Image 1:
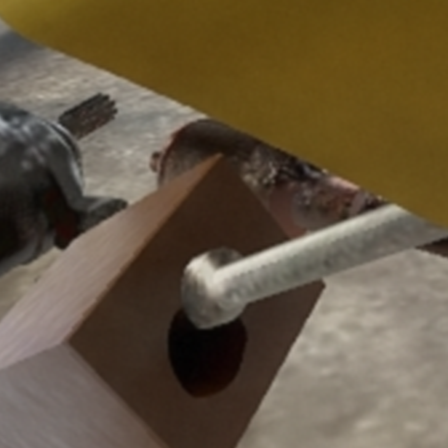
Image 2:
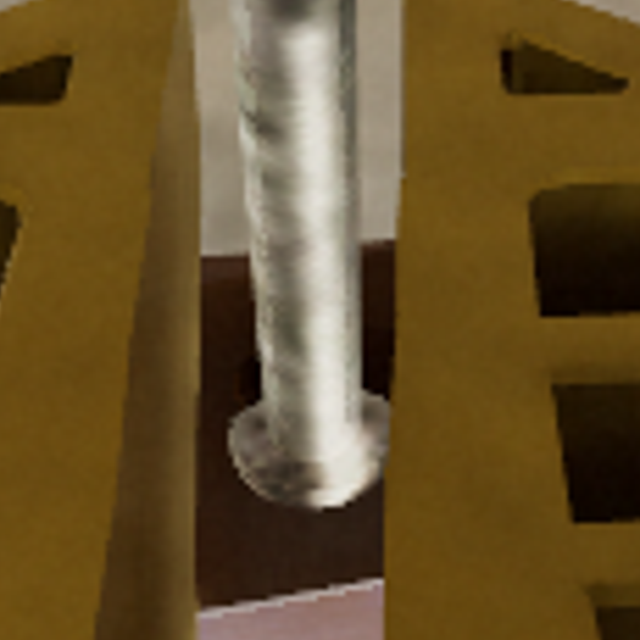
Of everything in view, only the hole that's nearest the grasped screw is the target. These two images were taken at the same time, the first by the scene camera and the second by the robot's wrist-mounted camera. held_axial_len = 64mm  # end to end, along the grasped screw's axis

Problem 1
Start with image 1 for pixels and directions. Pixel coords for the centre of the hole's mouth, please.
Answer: (206,344)
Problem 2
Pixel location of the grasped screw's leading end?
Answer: (207,289)
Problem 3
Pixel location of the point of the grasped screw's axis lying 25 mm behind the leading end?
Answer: (397,223)
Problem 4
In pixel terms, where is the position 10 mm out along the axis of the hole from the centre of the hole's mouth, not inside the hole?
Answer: (270,323)
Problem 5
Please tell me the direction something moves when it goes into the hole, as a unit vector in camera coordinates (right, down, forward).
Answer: [-0.66, 0.24, 0.72]
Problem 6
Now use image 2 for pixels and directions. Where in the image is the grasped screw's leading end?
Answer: (316,456)
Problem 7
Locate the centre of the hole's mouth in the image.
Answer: (341,396)
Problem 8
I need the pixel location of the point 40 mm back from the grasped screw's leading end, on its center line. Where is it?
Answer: (300,107)
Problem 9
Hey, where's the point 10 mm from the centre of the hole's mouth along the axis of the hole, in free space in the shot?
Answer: (336,330)
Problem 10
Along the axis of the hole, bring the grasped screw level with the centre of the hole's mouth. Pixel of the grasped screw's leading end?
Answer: (318,475)
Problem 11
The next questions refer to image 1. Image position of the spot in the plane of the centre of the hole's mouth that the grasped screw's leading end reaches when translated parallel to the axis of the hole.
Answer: (187,297)
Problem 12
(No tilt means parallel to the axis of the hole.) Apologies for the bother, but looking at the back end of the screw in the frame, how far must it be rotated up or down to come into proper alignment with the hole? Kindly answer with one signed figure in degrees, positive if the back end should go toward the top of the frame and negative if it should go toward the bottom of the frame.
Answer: +2°
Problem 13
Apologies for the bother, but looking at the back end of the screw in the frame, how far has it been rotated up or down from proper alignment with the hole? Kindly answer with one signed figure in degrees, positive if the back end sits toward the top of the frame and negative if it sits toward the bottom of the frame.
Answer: -2°
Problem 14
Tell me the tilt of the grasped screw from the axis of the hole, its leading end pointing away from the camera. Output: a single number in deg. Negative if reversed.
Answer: 1
